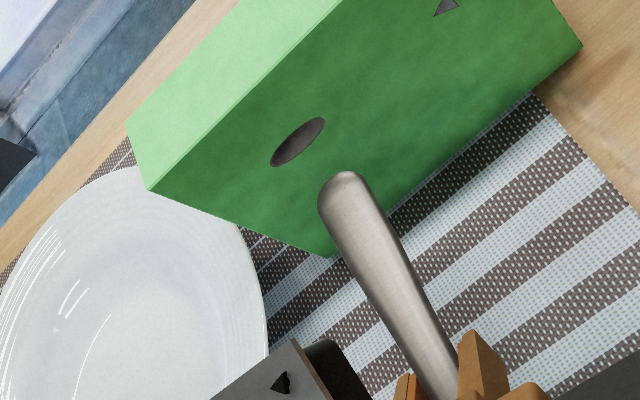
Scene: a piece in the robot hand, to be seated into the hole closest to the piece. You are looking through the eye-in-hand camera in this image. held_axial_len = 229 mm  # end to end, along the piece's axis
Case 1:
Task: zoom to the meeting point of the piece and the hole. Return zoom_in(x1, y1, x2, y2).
zoom_in(150, 60, 490, 400)
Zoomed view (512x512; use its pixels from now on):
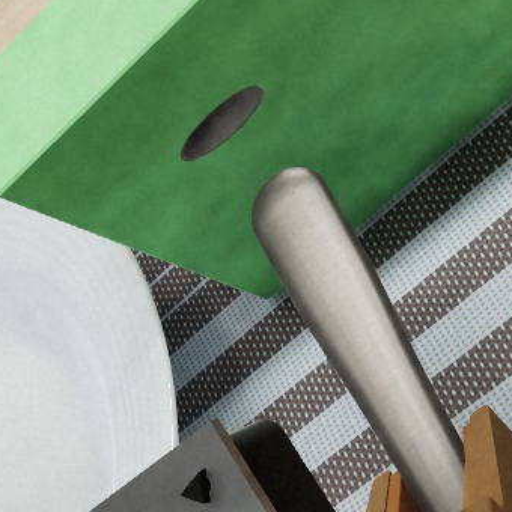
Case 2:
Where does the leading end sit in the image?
[272, 177]
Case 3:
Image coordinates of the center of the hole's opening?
[221, 124]
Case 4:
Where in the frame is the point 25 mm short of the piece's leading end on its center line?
[325, 272]
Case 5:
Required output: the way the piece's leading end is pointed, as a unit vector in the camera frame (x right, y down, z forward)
[-0.42, -0.79, 0.45]
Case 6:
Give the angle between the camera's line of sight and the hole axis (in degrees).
50 deg
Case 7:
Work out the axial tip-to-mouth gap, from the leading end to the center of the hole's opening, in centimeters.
1.68 cm
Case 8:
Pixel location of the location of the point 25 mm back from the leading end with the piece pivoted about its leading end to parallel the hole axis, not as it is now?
[320, 265]
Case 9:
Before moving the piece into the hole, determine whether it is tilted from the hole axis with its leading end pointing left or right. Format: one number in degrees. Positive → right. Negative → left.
0
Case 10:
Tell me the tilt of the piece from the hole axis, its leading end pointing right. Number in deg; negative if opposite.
0
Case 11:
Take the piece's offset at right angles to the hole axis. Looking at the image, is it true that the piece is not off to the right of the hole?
No
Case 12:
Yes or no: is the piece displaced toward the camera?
No
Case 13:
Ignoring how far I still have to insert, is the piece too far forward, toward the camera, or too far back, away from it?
It's too far back.
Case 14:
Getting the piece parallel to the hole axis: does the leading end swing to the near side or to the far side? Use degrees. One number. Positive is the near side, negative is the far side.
-8
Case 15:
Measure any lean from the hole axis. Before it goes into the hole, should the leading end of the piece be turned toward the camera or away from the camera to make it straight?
away
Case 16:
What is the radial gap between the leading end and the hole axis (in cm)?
0.58 cm
